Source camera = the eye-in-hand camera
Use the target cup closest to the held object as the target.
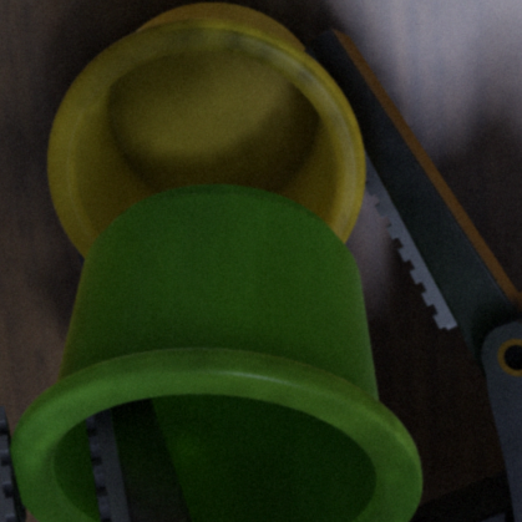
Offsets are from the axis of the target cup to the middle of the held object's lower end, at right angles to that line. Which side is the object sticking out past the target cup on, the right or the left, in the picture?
right
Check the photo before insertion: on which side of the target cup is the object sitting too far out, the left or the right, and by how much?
The right, 3.9 mm
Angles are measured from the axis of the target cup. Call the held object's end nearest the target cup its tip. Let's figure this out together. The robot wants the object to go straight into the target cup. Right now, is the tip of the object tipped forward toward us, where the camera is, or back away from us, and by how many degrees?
Forward toward us, 22 degrees.
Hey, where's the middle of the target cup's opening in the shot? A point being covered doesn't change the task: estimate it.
x=203, y=176
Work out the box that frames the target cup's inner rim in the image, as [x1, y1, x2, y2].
[75, 52, 335, 291]
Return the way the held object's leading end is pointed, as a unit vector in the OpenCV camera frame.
[0.07, -0.65, 0.75]
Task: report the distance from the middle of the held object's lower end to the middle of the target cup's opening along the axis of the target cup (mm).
31.5
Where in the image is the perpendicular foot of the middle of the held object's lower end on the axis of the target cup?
x=194, y=266
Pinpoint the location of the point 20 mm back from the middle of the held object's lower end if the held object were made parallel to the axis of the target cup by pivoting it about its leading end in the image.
x=216, y=345
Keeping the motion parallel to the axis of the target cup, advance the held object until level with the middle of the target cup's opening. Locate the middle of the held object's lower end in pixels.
x=226, y=177
